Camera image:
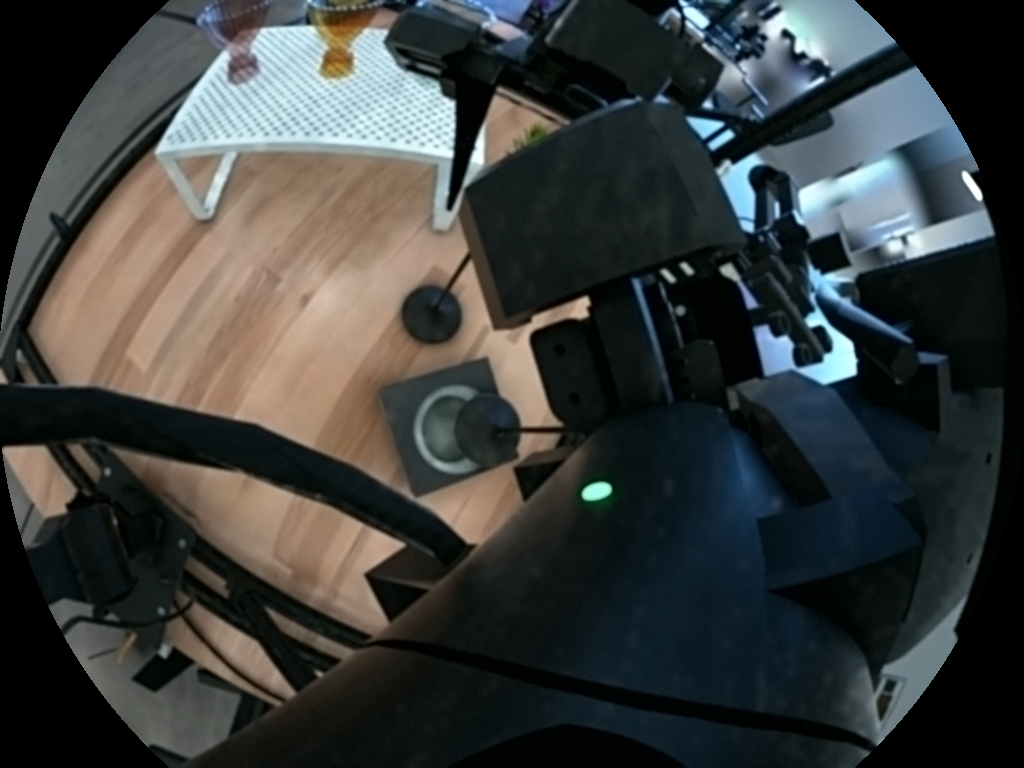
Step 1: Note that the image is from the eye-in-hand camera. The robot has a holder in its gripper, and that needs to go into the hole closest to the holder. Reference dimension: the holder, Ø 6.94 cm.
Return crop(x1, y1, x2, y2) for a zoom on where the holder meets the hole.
crop(370, 320, 600, 550)
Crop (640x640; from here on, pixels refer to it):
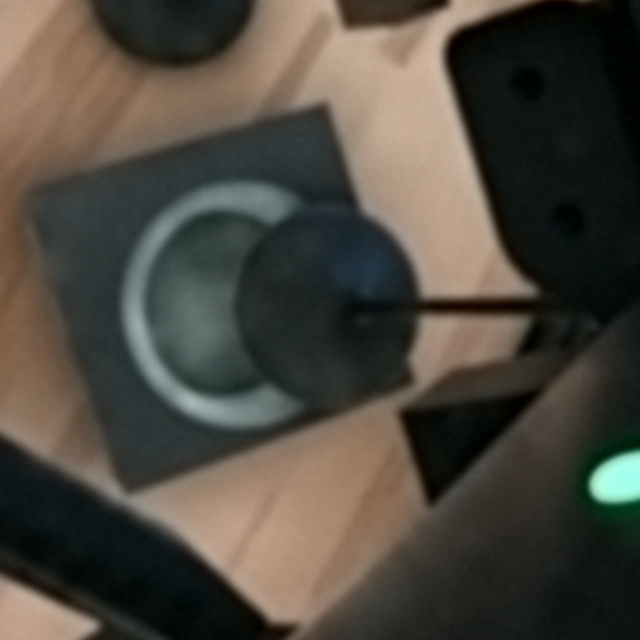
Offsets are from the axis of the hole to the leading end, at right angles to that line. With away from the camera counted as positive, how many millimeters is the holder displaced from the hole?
27 mm
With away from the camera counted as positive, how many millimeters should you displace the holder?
-27 mm
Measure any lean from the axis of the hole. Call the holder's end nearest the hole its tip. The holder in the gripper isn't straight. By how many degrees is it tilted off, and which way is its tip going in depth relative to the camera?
3.3°, tip toward the camera
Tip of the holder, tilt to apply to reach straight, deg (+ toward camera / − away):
-3.3°
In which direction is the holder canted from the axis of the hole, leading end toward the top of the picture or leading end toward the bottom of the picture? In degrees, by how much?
down, 0.4 deg
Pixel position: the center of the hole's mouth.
(245, 304)
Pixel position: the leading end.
(327, 306)
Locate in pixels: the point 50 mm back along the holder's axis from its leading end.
(391, 306)
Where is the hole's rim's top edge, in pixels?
(248, 201)
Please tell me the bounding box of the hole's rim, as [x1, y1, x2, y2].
[142, 201, 342, 406]
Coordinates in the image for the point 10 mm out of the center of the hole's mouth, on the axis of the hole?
(252, 304)
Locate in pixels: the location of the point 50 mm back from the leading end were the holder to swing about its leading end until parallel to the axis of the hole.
(382, 307)
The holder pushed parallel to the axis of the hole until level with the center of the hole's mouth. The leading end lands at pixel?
(318, 305)
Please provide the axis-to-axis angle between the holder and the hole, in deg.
3.3 deg
